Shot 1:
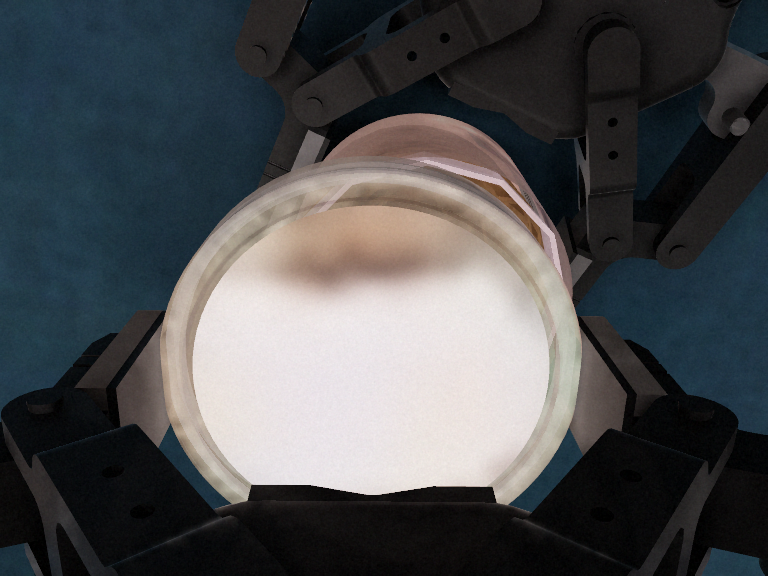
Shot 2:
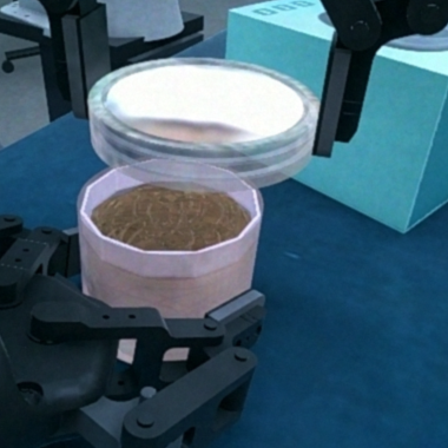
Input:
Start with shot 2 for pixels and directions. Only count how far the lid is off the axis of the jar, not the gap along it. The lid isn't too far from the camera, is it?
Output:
No, it isn't.
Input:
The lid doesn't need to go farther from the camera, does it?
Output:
Yes, it does.
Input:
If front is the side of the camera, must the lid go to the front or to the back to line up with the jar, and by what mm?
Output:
To the back, 7.0 mm.
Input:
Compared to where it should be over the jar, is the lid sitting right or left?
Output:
right
